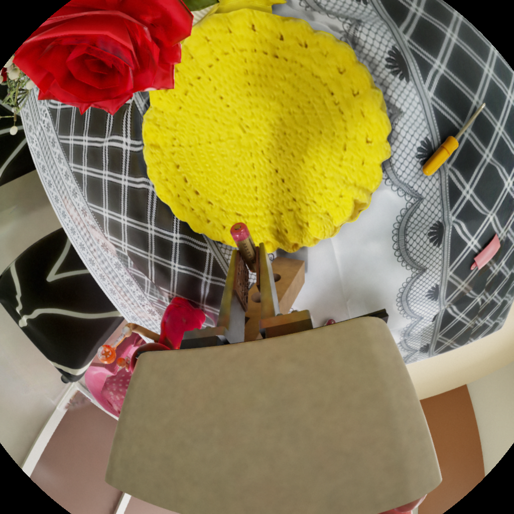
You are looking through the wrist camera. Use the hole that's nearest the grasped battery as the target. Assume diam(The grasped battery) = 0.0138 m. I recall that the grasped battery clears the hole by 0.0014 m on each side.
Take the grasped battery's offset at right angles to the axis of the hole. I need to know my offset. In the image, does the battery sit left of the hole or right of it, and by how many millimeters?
Right of it, 2 mm
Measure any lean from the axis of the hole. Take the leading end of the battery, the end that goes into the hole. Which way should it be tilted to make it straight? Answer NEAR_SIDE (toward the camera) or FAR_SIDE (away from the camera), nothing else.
NEAR_SIDE
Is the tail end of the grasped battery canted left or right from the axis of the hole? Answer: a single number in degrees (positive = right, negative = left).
-12
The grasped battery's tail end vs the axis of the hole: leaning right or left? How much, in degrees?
12 deg left
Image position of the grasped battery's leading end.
[256, 267]
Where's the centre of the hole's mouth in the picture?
[259, 297]
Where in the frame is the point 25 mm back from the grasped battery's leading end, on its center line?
[247, 248]
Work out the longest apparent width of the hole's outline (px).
17
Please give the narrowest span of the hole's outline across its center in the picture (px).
11
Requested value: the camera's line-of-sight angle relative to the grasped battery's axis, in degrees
42
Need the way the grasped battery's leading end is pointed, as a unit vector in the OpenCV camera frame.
[0.29, 0.64, 0.71]
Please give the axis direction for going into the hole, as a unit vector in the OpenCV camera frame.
[0.12, 0.86, 0.50]
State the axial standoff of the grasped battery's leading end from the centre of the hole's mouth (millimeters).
36
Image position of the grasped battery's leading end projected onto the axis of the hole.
[254, 267]
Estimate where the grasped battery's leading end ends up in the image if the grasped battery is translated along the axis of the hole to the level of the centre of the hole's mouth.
[260, 296]
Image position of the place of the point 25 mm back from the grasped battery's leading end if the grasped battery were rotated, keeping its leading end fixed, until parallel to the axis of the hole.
[253, 242]
